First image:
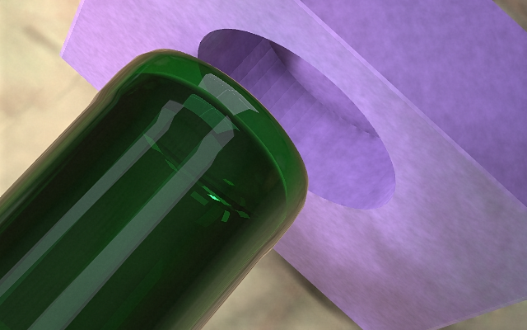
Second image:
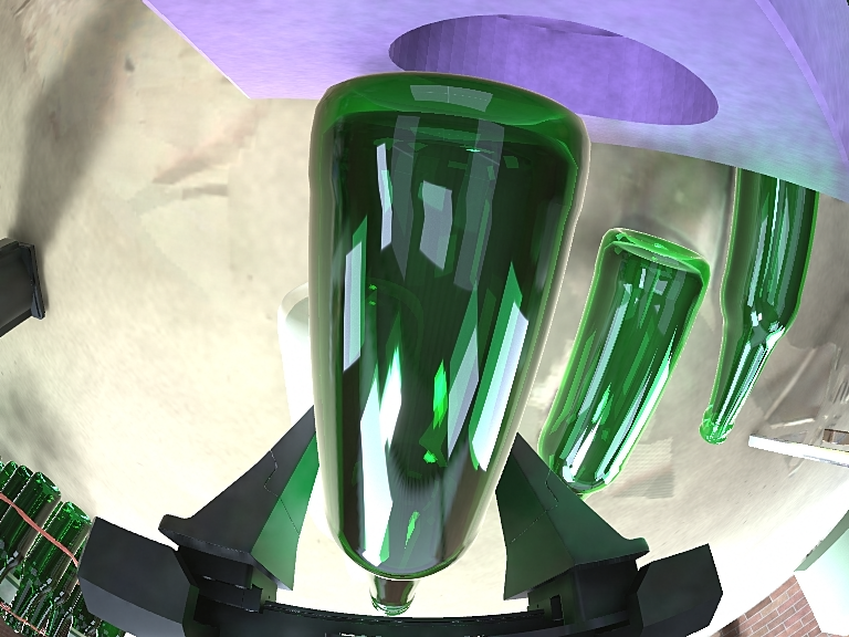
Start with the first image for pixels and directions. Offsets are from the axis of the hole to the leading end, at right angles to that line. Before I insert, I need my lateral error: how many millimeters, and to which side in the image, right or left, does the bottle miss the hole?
13.7 mm, left
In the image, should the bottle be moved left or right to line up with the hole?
Right
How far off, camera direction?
19.1 mm too far from the camera.
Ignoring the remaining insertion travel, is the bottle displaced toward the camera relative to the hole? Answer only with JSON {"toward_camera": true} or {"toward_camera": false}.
{"toward_camera": false}
